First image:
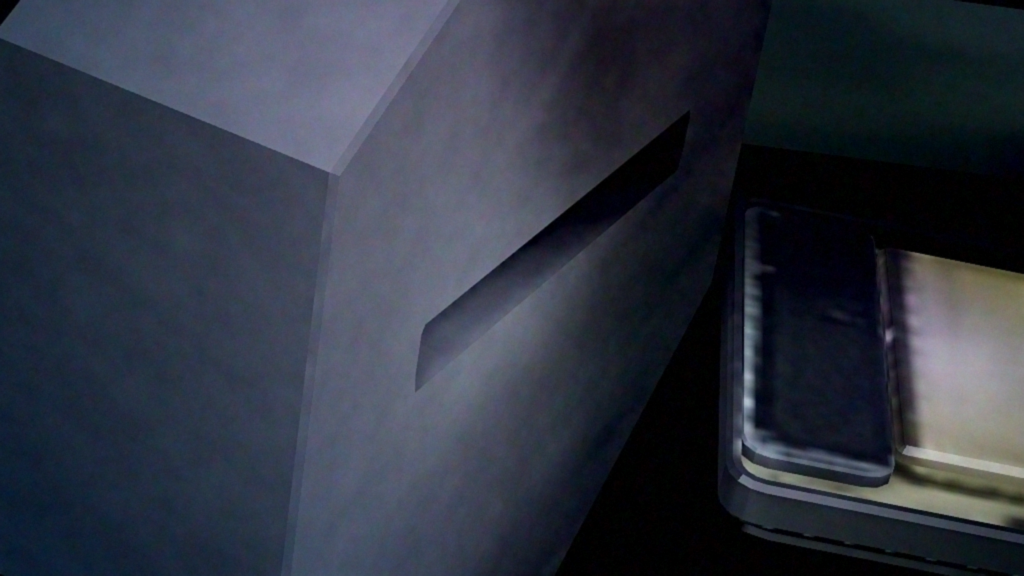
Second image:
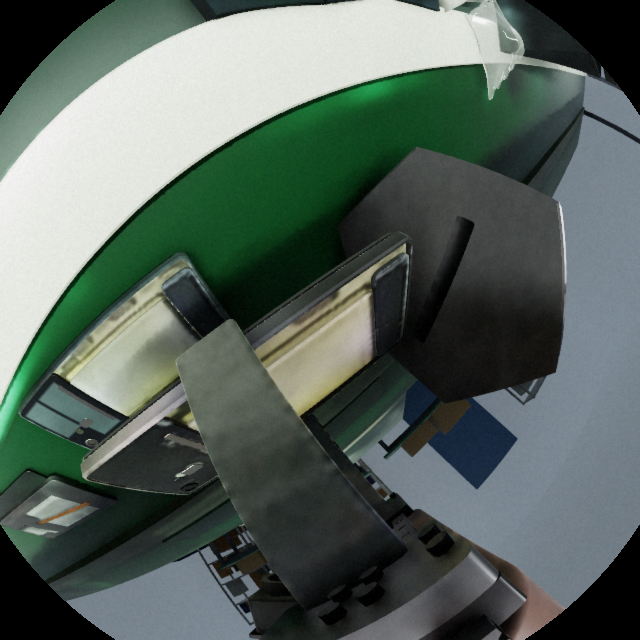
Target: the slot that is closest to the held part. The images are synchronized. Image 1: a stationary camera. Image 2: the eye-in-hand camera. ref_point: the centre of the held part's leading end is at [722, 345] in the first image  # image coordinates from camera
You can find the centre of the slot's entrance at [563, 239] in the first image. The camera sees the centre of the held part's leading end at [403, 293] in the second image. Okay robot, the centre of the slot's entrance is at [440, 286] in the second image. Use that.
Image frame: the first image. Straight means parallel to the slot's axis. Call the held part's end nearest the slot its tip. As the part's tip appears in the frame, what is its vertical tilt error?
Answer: Tip tilted down
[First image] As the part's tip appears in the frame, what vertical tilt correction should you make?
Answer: Tip tilted up
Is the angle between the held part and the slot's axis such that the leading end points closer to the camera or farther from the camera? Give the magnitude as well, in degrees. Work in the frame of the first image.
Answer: closer, 22°
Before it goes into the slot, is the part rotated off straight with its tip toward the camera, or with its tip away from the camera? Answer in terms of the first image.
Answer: It's rotated with its tip toward the camera.
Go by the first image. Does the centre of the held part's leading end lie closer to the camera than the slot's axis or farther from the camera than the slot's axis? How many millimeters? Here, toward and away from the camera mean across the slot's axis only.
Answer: farther, 5.4 mm
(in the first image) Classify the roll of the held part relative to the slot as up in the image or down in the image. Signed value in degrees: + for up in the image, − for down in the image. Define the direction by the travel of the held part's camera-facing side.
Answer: 1
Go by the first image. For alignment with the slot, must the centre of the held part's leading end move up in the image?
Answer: yes
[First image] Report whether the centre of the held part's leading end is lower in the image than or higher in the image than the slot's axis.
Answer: lower
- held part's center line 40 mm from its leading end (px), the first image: [1008, 402]
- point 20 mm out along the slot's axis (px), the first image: [692, 291]
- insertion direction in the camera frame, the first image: [-0.87, -0.36, 0.35]
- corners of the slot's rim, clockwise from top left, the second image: [457, 214], [475, 223], [423, 344], [411, 334]
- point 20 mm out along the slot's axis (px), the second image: [422, 295]
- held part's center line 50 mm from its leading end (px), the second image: [323, 356]
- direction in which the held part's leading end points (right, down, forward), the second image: [0.79, -0.58, 0.20]
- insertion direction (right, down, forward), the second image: [0.79, -0.31, 0.52]
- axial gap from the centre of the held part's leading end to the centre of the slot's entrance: 25.4 mm
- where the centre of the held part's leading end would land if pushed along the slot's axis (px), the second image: [429, 282]
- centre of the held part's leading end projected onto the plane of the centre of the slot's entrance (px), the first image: [561, 279]
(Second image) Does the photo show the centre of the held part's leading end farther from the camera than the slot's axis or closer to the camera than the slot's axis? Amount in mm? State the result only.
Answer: farther, 5.9 mm
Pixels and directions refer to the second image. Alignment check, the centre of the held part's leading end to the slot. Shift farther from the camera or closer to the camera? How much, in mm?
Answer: closer, 5.9 mm
